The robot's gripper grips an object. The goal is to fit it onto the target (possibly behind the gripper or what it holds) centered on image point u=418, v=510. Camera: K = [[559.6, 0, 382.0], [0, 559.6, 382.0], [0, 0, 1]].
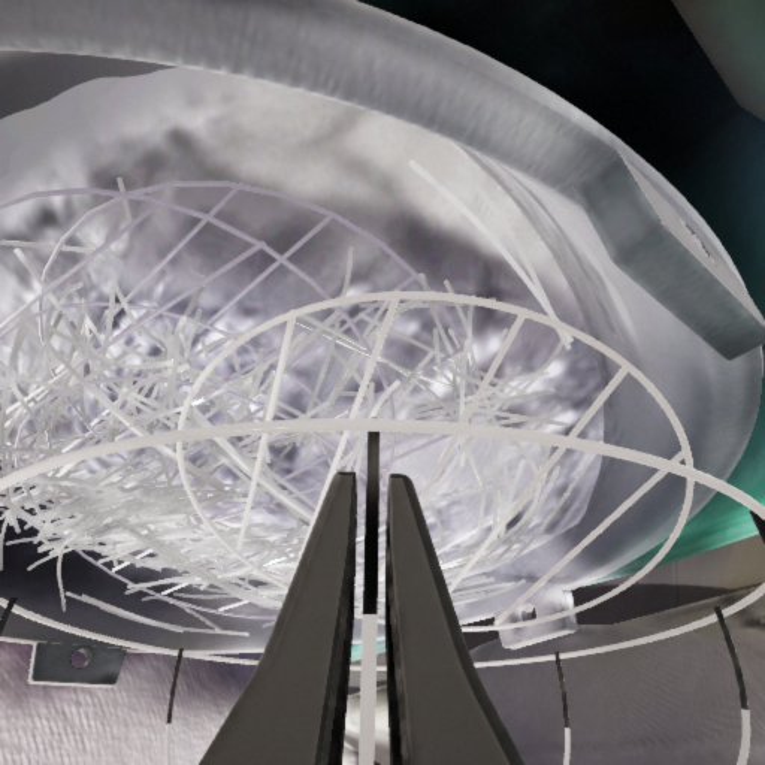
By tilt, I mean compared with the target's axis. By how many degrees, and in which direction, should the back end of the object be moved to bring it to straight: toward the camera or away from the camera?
14°, toward the camera
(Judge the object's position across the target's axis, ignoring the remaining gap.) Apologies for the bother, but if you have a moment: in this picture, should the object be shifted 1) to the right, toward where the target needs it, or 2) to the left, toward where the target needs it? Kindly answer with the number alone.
1
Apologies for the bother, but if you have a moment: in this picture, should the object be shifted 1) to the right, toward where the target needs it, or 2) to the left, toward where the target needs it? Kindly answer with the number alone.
1
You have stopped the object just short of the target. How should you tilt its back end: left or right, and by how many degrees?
Left, 8°
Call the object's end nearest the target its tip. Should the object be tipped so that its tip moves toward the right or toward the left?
Its tip should move toward the right.
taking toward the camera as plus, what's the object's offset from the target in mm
-12.6 mm
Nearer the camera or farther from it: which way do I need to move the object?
Nearer the camera.
